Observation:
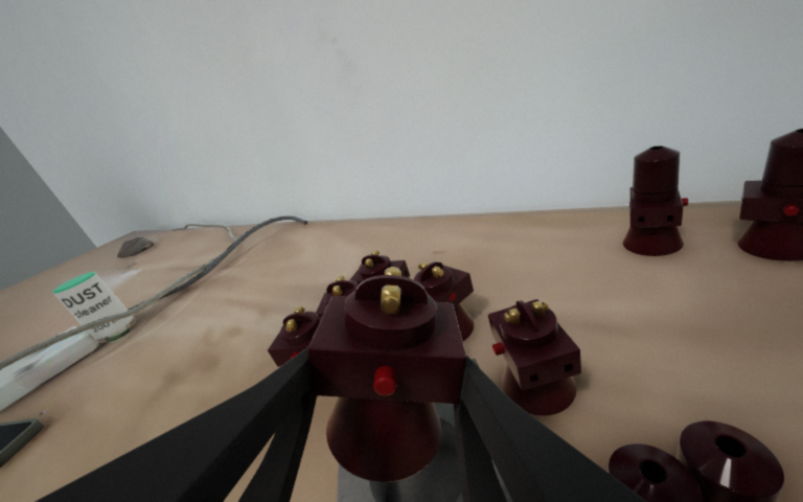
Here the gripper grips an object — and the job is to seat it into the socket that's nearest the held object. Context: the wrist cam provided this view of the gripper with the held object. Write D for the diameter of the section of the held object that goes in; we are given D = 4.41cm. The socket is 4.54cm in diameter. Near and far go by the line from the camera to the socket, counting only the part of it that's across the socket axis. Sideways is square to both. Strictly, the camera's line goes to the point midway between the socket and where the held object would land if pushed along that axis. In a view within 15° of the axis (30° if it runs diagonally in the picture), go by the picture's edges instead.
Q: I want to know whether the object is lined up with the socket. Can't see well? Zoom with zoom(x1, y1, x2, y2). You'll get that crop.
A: zoom(210, 122, 590, 502)
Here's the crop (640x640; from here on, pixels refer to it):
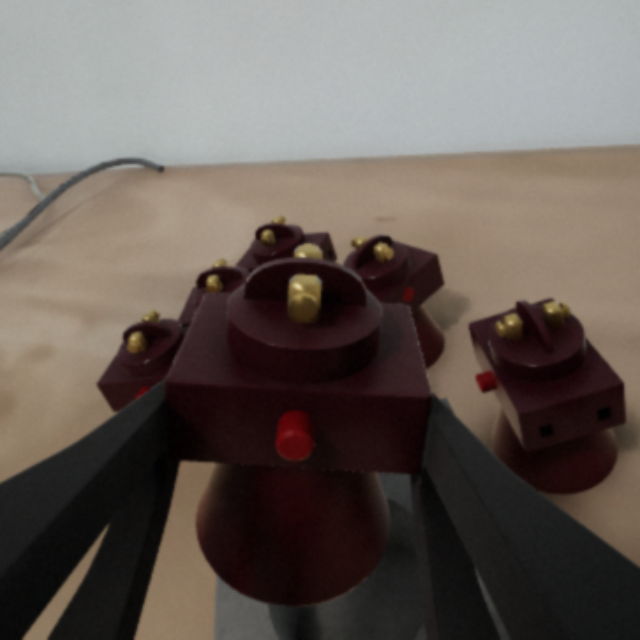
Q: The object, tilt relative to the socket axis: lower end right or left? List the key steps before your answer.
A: Lower end at [294, 512]
50 mm back along its center line: [304, 323]
If it were straight, that would be at [213, 349]
The difference has a component of 93.0 px right
At about 5.21 px/mm, that's 93.0 / 5.21 = 17.9 mm
Its back end leans asin(17.9 / 50) = 21° that way, so its lower end points left
Final answer: Left
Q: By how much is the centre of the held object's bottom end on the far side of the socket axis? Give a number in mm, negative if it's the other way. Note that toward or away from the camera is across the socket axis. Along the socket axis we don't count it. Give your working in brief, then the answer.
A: Lower end at [294, 512], socket at [349, 572]
Gap along the axis ≈ 33.8 mm
Pushed straight in, it lands at [334, 593]
Its miss has a component of 9.4 px toward the camera
Scale that way ≈ 3.76 px/mm
Offset = 9.4 / 3.76 = 2.5 mm
Final answer: -2.5
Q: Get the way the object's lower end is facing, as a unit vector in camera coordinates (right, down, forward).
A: [-0.06, 0.94, 0.35]
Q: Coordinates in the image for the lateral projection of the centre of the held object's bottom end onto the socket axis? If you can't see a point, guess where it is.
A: [311, 490]
